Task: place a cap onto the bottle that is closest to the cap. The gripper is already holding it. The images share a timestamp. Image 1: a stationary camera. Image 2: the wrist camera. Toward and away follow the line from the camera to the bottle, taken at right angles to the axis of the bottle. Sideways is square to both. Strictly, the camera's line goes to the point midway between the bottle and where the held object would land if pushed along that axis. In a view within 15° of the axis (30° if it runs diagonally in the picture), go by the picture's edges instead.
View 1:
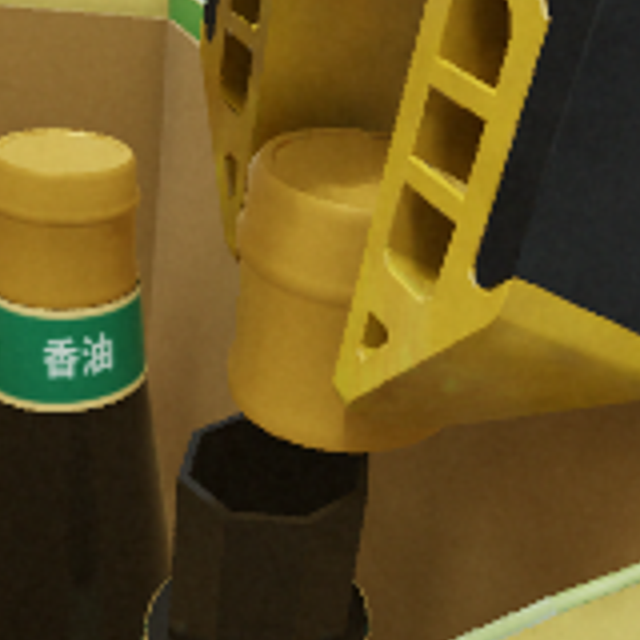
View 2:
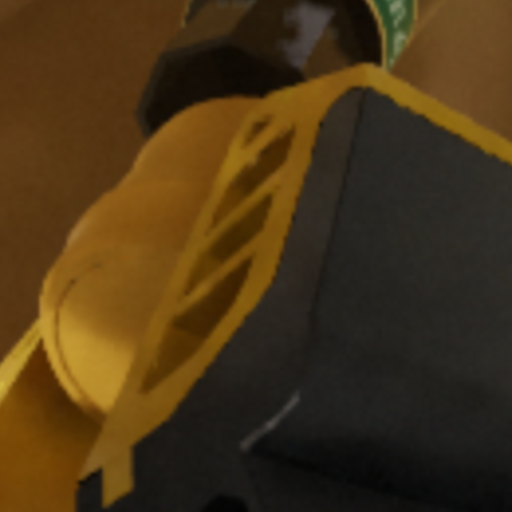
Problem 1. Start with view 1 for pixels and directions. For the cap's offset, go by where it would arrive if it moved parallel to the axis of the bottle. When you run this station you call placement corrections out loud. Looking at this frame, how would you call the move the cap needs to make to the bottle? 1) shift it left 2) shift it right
1

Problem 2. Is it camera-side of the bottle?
No.
